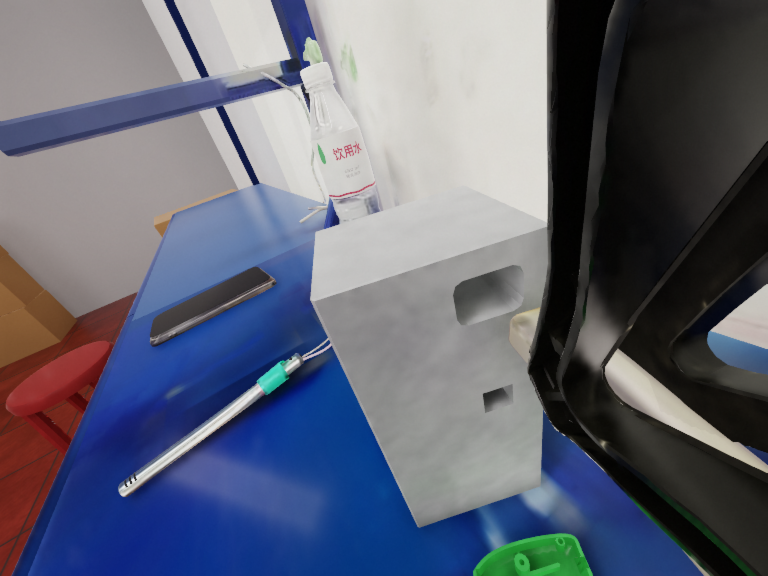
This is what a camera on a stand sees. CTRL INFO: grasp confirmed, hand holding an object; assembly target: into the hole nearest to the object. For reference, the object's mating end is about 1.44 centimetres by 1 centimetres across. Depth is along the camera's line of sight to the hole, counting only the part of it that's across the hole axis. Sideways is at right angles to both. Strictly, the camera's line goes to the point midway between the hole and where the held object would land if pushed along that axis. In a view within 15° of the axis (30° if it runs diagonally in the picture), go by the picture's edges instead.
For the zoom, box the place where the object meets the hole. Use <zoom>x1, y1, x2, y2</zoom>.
<zoom>410, 210, 630, 430</zoom>
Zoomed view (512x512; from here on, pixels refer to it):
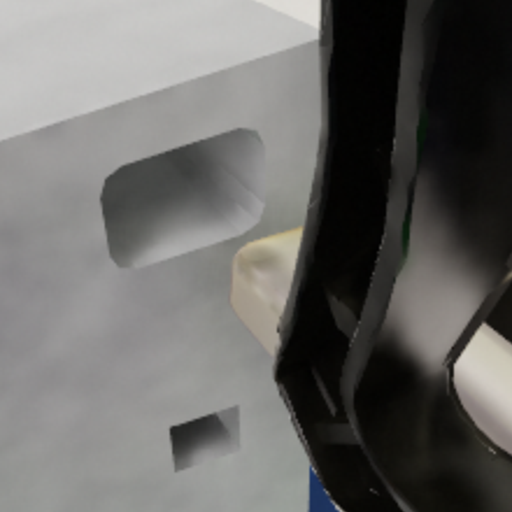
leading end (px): (283, 256)
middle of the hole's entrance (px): (185, 201)
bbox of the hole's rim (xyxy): [96, 119, 265, 276]
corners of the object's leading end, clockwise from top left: (225, 242), (350, 203), (337, 269), (221, 306)
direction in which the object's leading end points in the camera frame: [-0.23, -0.53, 0.81]
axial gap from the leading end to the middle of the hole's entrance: 0.71 cm
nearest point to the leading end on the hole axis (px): (218, 236)
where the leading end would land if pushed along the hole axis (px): (246, 221)

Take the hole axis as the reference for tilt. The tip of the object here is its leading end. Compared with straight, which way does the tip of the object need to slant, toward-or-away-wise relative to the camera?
Away from the camera

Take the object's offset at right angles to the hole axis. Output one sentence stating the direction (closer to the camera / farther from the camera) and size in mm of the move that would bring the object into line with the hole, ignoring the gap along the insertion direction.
Move it 8.4 mm closer to the camera.

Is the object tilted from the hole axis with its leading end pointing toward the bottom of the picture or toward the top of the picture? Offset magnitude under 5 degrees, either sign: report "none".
none

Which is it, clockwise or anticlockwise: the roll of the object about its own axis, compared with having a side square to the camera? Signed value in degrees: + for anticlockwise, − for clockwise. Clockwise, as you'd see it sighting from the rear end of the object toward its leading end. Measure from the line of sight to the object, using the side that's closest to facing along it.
-35
